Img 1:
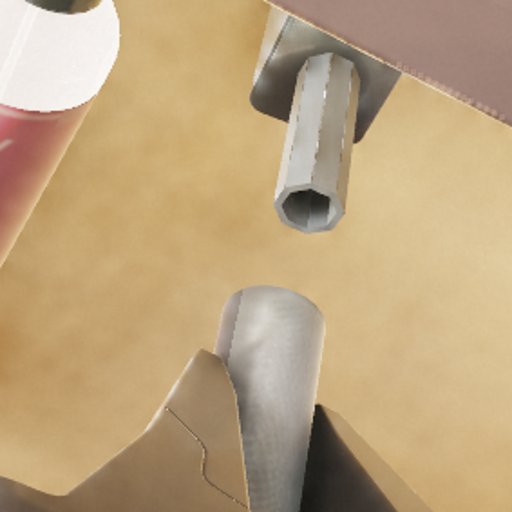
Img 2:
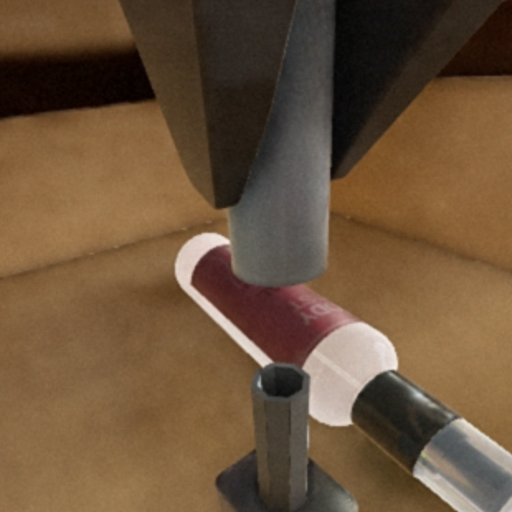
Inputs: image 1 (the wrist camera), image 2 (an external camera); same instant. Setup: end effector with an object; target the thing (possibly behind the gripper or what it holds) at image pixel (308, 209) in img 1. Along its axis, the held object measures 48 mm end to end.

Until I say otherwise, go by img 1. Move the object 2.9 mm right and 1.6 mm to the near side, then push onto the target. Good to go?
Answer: Yes. It's already straight, so go ahead.
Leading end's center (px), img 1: (273, 320)
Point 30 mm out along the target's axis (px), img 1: (288, 339)
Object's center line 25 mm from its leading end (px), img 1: (249, 453)
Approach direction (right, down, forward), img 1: [0.20, -0.64, 0.74]
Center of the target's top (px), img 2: (280, 381)
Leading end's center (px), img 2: (279, 264)
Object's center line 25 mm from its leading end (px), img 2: (274, 108)
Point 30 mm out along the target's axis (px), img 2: (277, 248)
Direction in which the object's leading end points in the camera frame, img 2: [0.09, 0.83, 0.55]
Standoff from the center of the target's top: 25.4 mm
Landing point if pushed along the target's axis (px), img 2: (281, 370)
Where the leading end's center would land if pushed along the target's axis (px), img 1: (292, 212)
